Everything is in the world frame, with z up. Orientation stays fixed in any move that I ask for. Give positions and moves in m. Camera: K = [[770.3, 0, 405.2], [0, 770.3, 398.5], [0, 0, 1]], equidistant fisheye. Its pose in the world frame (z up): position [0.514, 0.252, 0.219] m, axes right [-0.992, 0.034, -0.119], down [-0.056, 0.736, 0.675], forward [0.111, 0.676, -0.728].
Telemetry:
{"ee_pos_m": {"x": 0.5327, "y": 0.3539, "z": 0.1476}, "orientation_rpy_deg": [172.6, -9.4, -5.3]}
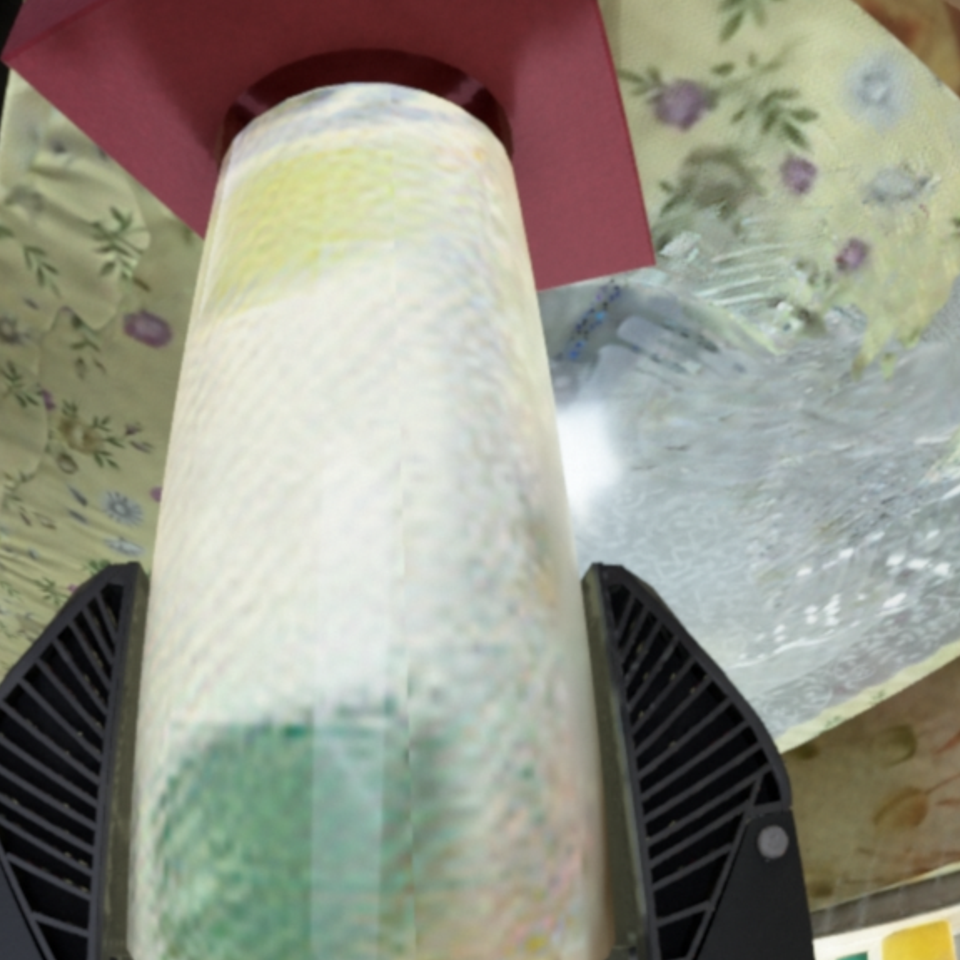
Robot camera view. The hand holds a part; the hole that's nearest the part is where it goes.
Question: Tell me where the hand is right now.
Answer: {"x": 0.5327, "y": 0.3539, "z": 0.1476}
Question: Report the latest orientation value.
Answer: [172.6, -9.4, -5.3]
